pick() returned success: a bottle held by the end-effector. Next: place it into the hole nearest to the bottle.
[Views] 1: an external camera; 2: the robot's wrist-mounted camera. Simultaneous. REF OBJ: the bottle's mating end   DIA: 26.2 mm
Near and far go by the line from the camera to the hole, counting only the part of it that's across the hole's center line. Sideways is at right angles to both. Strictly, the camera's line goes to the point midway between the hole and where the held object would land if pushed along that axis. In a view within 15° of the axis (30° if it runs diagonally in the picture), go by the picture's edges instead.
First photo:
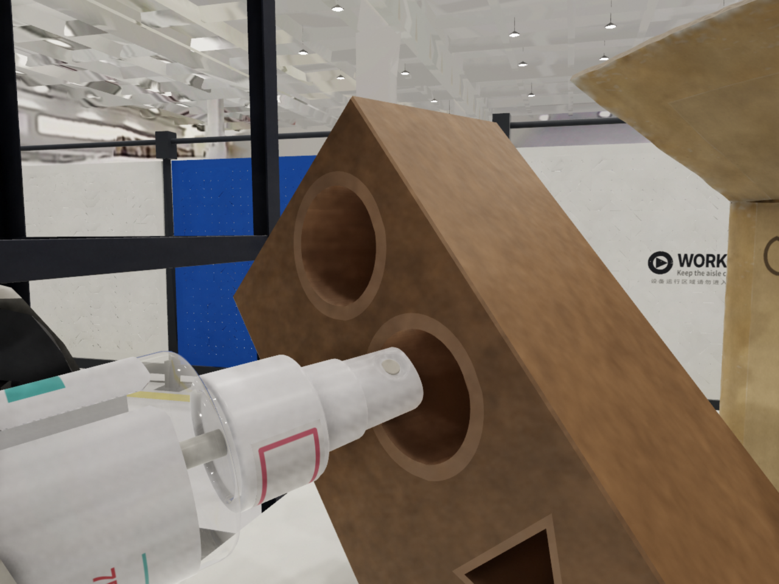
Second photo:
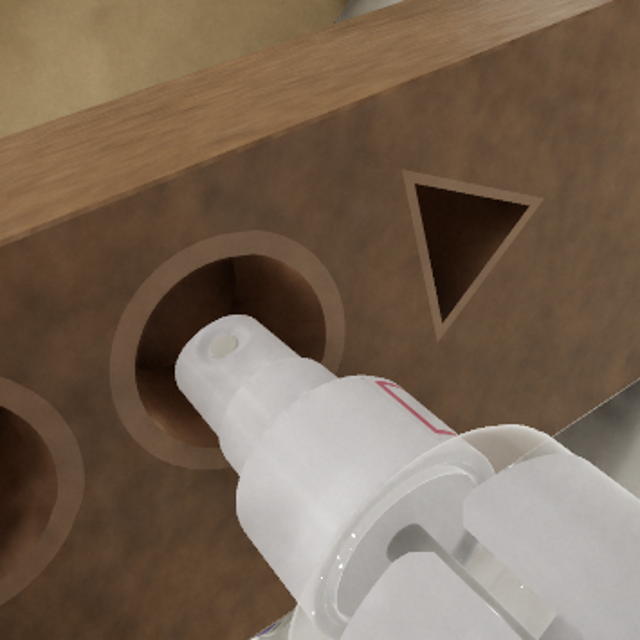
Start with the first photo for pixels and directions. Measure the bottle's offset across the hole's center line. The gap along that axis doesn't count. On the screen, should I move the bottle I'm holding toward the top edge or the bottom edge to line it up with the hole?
bottom

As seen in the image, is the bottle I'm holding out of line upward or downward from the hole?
upward

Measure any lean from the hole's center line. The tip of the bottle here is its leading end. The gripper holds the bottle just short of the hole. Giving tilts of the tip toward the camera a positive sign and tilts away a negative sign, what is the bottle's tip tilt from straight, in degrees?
+10.3°

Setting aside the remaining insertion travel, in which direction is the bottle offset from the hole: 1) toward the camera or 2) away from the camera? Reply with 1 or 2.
1

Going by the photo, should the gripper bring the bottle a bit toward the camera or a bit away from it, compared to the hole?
A bit away from the camera, 2 mm.

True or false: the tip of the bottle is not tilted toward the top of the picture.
False

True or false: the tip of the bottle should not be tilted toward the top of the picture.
True

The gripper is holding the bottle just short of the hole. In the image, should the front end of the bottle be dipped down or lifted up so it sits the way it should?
down
